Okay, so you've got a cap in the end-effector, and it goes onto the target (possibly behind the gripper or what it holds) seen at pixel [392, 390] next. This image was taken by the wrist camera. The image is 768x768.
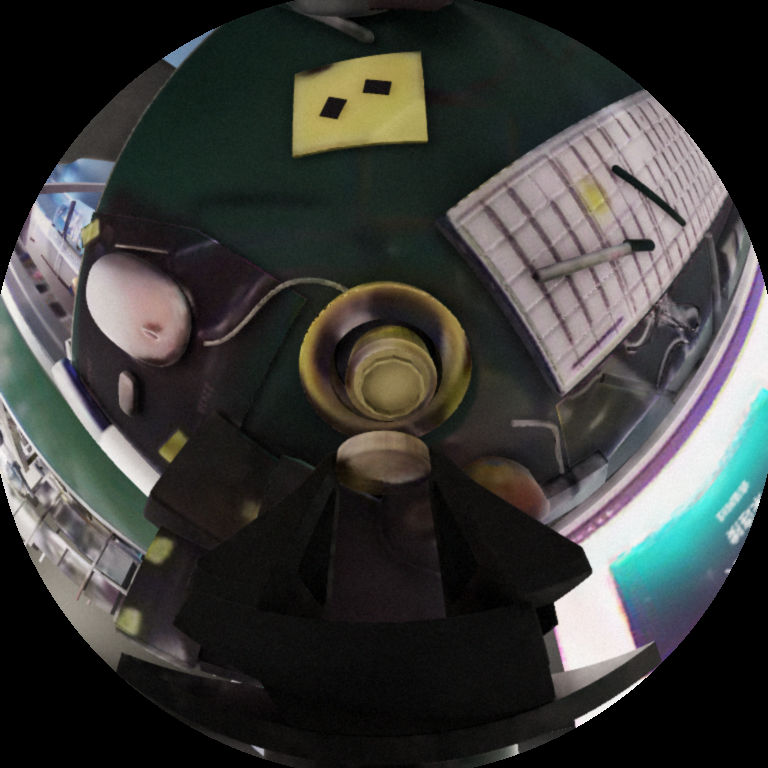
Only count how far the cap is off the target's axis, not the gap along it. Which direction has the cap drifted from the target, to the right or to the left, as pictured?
It has drifted to the left.
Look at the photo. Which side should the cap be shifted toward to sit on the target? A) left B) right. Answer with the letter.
B
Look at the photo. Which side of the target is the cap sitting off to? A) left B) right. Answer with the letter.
A
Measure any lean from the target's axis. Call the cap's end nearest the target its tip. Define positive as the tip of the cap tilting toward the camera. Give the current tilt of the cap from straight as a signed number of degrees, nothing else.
15
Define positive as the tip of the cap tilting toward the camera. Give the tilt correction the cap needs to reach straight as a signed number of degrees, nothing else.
-15
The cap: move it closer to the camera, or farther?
Closer
